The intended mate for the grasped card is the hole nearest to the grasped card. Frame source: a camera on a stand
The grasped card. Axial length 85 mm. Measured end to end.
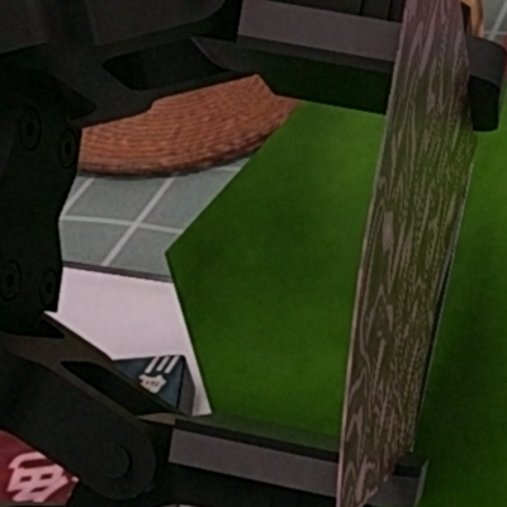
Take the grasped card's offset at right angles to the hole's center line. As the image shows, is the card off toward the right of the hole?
Yes
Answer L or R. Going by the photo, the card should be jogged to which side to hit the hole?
L
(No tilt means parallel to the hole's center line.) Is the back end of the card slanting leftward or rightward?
It slants leftward.
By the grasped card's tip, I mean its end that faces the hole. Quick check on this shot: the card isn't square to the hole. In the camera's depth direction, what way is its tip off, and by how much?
Away from the camera, 10°
